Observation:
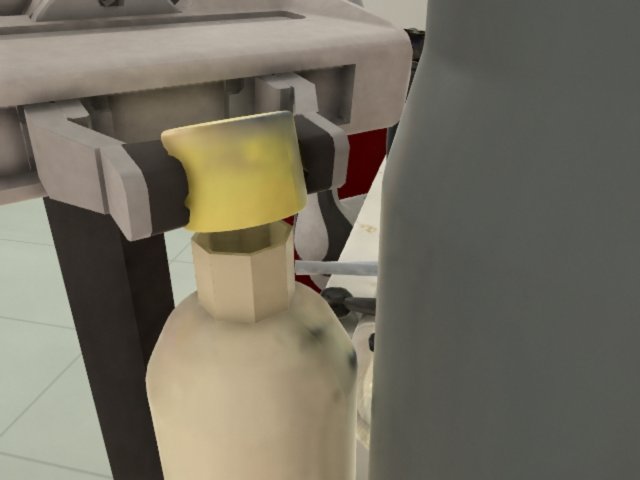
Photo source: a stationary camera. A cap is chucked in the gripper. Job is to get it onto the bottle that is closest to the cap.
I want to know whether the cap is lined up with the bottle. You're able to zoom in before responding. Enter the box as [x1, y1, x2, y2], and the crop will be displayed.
[140, 80, 370, 310]
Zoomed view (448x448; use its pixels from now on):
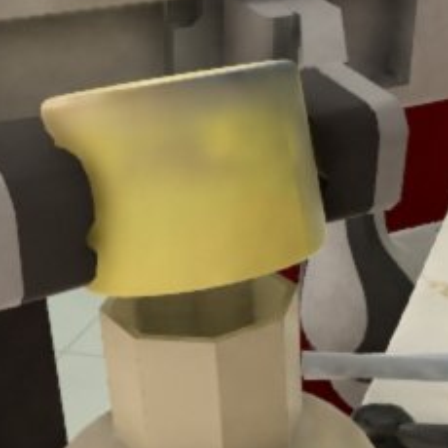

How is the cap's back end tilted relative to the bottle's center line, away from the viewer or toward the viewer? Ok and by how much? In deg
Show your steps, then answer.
If it were straight, the cap would be seen about 65° from end-on
It's seen about 79° from end-on
Its back end leans 79 - 65 = 14° away from the viewer, so its lower end points toward the viewer
=> Away, 14°

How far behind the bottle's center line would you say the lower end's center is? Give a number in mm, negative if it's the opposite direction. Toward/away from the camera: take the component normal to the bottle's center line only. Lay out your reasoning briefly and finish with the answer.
Lower end at (206, 264), bottle at (200, 296)
Gap along the axis ≈ 7.5 mm
Pushed straight on, it lands at (209, 313)
Its miss has a component of 17.6 px toward the viewer
Scale that way ≈ 3.19 px/mm
Offset = 17.6 / 3.19 = 5.5 mm
=> -5.5

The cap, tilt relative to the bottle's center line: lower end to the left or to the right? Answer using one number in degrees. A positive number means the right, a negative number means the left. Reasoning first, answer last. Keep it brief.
Lower end at (206, 264)
20 mm back along its center line: (177, 116)
If it were straight, that would be at (195, 121)
The difference has a component of 18.0 px to the left
At about 7.83 px/mm, that's 18.0 / 7.83 = 2.3 mm
Its back end leans asin(2.3 / 20) = 7° that way, so its lower end points to the right
=> 7

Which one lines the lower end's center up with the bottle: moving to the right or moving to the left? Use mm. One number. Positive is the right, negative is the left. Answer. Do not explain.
-1.1
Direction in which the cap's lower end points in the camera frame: [0.15, 0.96, 0.25]
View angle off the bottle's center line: 64°
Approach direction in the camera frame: [0.01, 0.89, 0.46]
